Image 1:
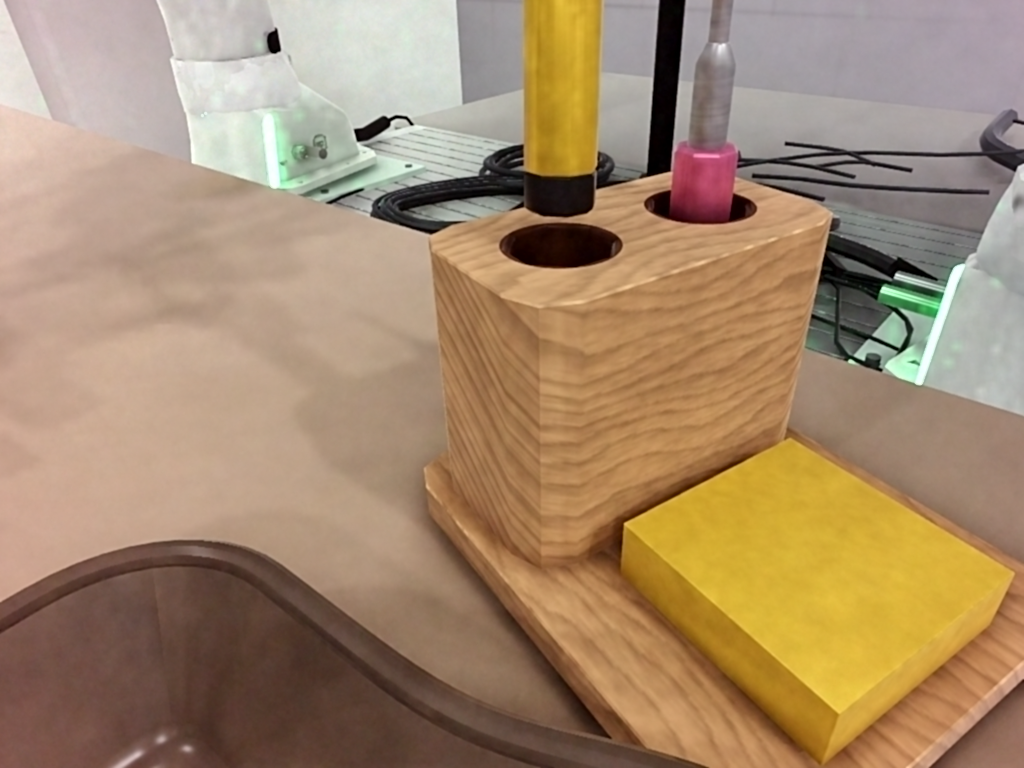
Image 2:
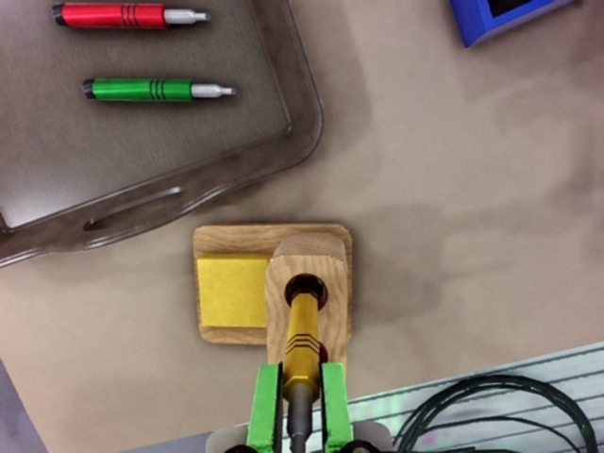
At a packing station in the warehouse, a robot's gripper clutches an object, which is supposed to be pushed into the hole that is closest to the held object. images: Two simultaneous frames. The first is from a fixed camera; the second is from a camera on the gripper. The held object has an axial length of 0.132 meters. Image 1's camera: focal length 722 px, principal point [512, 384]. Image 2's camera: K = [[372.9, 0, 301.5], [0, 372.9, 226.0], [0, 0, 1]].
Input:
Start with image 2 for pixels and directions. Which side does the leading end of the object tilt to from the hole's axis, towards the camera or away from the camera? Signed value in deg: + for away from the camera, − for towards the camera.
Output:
-3
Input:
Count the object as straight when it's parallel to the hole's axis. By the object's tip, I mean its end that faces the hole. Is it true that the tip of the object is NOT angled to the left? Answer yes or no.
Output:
no
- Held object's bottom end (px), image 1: [559, 209]
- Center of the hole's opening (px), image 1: [560, 244]
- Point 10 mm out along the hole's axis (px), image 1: [561, 194]
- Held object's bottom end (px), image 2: [305, 298]
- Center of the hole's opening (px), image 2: [306, 294]
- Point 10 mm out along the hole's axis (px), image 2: [304, 301]
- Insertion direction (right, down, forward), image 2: [0.09, -0.19, 0.98]
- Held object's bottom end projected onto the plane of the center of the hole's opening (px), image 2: [306, 293]
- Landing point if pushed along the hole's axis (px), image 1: [559, 244]
